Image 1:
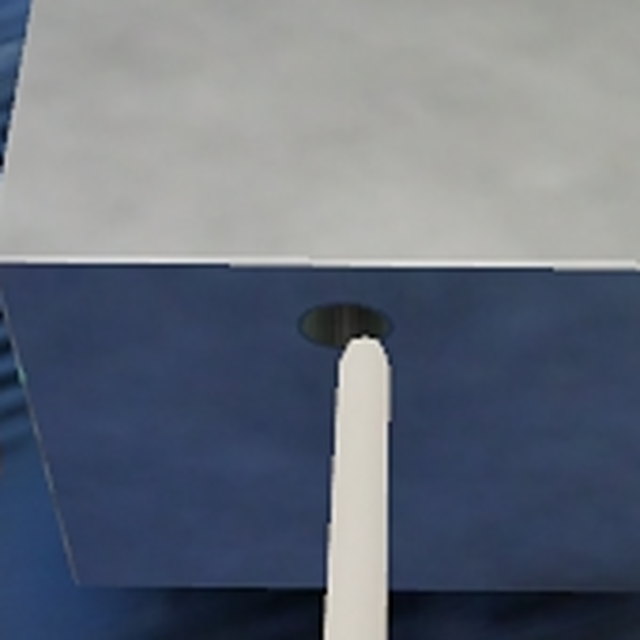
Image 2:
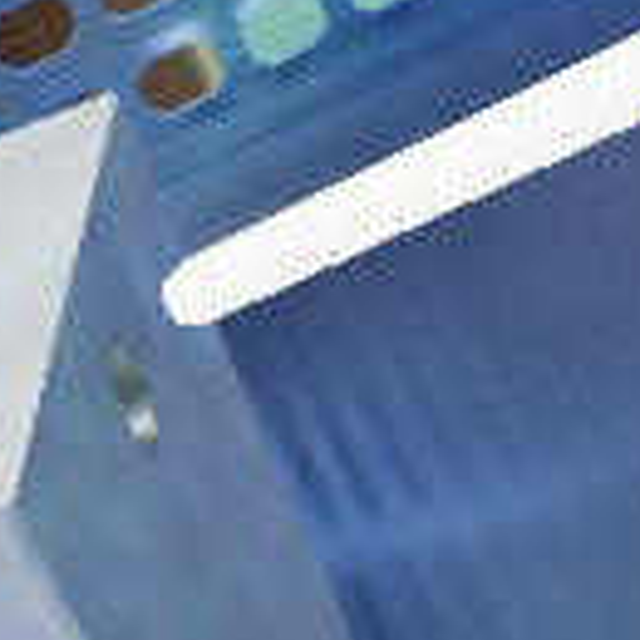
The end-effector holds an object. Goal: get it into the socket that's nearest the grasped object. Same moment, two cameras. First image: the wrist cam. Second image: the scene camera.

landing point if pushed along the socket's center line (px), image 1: [365, 299]
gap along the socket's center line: 5.1 mm
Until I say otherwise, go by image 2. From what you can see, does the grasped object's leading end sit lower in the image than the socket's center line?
no
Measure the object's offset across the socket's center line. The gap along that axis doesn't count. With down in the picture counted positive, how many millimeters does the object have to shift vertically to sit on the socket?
5.6 mm
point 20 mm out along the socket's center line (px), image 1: [339, 529]
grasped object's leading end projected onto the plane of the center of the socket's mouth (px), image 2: [109, 326]
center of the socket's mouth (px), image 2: [134, 398]
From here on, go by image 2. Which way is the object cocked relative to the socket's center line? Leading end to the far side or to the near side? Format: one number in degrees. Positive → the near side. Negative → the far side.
-3
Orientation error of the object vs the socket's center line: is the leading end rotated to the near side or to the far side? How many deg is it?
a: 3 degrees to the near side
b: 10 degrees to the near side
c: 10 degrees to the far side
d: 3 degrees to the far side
d
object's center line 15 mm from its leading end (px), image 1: [359, 495]
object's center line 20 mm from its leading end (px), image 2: [429, 179]
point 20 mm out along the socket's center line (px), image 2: [395, 308]
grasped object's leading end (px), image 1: [364, 348]
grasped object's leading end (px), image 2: [173, 303]
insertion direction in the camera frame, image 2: [-0.90, 0.28, 0.34]
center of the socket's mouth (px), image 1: [345, 326]
